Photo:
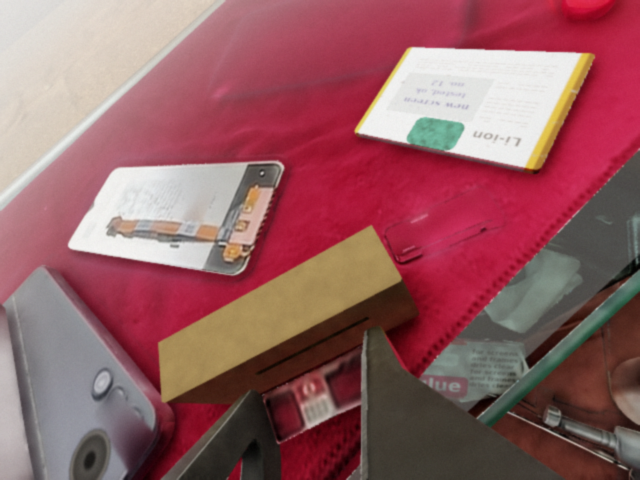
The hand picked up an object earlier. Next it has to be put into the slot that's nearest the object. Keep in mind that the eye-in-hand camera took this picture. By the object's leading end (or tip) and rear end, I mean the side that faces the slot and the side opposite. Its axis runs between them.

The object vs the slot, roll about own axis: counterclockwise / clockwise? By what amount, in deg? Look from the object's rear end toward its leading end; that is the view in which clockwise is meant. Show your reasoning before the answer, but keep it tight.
Across its leading end, its midline runs from (260, 393) to (376, 337)
Matched to the slot, that would run from (264, 392) to (375, 337)
So it's rolled about 9° clockwise
Final answer: Clockwise, 9 degrees

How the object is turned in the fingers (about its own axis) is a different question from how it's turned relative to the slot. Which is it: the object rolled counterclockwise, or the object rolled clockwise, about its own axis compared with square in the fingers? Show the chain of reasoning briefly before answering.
Across its leading end, its midline runs from (260, 393) to (376, 337)
Square in the fingers, that would run from (265, 392) to (375, 337)
So it's rolled about 10° clockwise
Final answer: Clockwise

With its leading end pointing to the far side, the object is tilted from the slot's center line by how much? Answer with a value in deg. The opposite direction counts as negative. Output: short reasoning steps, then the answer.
If it were straight, the object would be seen about 76° from end-on
It's seen about 86° from end-on
Its rear end leans 86 - 76 = 10° to the far side, so its leading end points to the near side
Final answer: -10

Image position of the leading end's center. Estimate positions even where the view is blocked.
(318, 365)

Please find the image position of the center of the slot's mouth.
(310, 346)

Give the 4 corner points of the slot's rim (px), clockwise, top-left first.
(253, 374), (367, 316), (369, 318), (258, 375)

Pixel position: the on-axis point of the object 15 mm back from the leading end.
(337, 413)

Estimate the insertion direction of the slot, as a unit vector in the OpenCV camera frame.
[-0.33, -0.76, 0.55]

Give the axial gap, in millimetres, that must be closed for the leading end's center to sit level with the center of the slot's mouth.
6.6 mm

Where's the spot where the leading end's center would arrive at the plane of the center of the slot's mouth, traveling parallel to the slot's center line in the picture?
(311, 346)

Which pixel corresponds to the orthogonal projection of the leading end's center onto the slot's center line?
(317, 366)

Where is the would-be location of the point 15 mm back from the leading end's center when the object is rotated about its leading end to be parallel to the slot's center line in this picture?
(334, 414)
